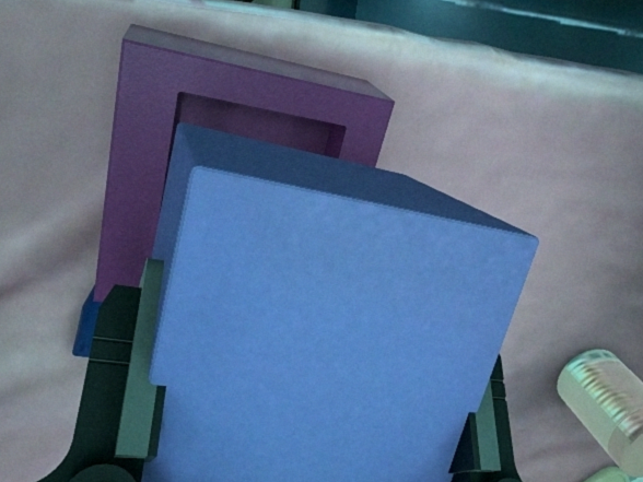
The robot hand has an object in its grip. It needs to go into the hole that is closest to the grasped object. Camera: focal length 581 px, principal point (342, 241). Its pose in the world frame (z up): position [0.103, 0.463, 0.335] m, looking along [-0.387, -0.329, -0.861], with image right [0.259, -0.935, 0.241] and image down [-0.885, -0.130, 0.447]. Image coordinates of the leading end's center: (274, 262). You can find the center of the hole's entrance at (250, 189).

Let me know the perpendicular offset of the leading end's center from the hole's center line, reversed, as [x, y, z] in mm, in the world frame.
[-9.6, -3.6, 0.0]
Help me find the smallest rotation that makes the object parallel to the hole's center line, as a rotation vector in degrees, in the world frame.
[0, -10, 0]
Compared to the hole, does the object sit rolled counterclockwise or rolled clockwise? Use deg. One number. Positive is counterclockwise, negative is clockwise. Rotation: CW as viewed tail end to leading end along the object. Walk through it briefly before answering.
Across its leading end, its midline runs from (154, 242) to (378, 279)
Matched to the hole, that would run from (153, 247) to (379, 274)
So it's rolled about 2° clockwise
=> -2
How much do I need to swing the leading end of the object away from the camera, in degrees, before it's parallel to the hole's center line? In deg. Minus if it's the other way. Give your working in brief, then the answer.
Leading end at (274, 262)
50 mm back along its center line: (313, 333)
If it were straight, that would be at (304, 365)
The difference has a component of 25.9 px closer to the camera
At about 3.43 px/mm, that's 25.9 / 3.43 = 7.6 mm
Its tail end leans asin(7.6 / 50) = 9° that way, so its leading end points farther from the camera
=> -9
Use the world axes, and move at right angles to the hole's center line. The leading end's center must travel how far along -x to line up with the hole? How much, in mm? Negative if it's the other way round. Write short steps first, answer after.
Move right ≈ -1.0 mm, along [0.44, -0.90, 0.00]
Move farther from the camera ≈ 10.2 mm, along [-0.90, -0.44, 0.00]
x: -1.0 × 0.44 + 10.2 × -0.9 = -9.6 mm
=> 9.6
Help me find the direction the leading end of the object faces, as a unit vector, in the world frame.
[-0.17, 0.01, -0.99]
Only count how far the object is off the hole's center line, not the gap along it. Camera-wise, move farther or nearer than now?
Farther
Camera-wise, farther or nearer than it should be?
Nearer
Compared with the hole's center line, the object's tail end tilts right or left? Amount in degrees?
5° right
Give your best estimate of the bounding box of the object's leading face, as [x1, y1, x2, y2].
[132, 120, 408, 375]
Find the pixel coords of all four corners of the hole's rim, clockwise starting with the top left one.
(178, 90), (348, 126), (309, 269), (153, 250)
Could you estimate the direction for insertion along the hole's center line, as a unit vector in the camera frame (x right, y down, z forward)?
[-0.24, -0.45, 0.86]
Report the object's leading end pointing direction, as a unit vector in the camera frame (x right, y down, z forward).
[-0.29, -0.29, 0.91]
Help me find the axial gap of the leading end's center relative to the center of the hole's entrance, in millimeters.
85.8
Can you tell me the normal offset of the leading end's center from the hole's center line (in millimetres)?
10.2
